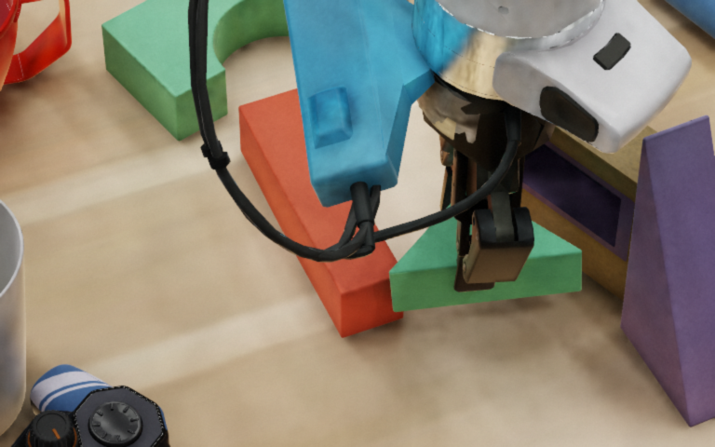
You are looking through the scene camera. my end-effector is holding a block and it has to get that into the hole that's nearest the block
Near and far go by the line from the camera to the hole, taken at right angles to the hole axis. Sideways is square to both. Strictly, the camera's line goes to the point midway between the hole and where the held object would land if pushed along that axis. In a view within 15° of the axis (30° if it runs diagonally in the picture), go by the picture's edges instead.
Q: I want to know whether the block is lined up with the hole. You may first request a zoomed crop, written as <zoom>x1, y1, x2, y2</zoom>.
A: <zoom>365, 0, 715, 350</zoom>
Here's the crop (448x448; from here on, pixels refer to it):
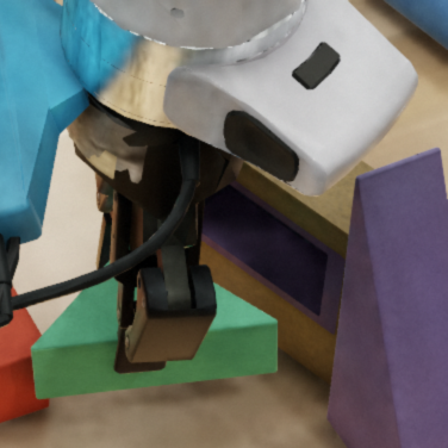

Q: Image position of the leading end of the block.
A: (206, 301)

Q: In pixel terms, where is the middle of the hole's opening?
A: (254, 236)

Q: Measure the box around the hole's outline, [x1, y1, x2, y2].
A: [184, 156, 328, 317]

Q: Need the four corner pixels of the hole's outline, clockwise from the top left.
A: (189, 156), (328, 253), (319, 317), (184, 220)

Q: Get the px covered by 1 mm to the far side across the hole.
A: 1.3

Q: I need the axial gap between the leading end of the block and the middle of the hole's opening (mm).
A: 35.9 mm

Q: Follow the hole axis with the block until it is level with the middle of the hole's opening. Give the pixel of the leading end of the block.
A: (263, 255)

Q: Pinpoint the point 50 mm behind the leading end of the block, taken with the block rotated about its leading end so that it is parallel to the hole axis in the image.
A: (123, 367)

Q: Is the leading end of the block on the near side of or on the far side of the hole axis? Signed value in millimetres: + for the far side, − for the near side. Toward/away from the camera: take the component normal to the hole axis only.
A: 4.0

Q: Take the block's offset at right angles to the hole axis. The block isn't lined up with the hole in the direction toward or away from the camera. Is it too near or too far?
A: Too far

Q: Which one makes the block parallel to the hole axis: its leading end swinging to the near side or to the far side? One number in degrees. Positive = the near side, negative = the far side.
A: -4

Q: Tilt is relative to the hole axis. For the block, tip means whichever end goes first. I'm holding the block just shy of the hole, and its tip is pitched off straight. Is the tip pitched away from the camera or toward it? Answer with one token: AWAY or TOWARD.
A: TOWARD

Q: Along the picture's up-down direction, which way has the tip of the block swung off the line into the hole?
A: Upward

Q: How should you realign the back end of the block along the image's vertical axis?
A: Tilt it up

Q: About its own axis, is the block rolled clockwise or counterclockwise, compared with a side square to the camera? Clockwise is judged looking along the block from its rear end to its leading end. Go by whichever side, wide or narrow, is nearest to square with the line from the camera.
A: Counterclockwise

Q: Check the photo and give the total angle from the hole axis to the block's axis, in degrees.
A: 10°
